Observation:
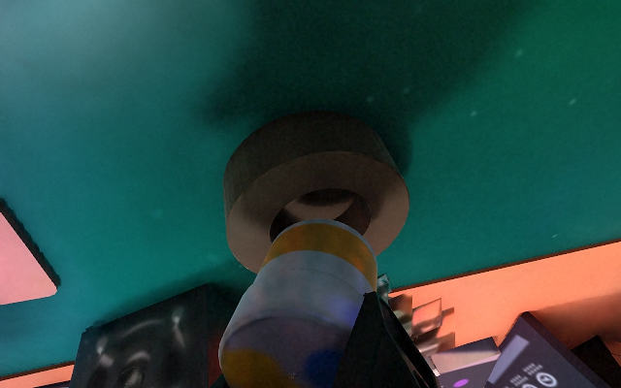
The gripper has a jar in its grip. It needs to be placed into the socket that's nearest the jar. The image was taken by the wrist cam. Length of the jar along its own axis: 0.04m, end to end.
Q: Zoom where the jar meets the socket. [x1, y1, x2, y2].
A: [180, 58, 510, 388]
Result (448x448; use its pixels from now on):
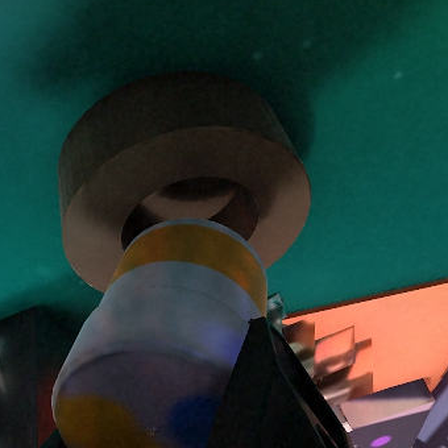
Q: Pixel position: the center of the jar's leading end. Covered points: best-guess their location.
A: [192, 279]
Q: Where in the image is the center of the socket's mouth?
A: [191, 229]
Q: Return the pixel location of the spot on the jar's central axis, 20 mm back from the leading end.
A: [175, 344]
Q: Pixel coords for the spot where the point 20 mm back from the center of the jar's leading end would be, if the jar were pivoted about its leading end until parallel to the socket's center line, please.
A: [217, 365]
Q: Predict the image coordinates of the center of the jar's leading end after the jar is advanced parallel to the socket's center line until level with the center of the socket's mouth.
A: [178, 227]
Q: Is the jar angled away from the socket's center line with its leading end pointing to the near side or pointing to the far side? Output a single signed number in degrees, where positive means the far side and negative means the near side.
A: +22
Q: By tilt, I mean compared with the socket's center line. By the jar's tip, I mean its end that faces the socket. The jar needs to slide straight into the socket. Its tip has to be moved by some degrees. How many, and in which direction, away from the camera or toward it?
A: 22 degrees, toward the camera.
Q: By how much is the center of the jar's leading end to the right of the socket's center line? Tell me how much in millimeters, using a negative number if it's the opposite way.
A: -3
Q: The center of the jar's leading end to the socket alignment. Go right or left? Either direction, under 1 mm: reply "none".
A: right
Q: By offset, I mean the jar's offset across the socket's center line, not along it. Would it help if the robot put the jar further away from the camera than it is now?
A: Yes
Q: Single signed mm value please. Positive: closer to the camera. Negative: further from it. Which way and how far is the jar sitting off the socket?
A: 2
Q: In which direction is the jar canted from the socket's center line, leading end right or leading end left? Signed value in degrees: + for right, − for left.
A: +18
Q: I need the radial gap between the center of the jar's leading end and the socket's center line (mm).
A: 3
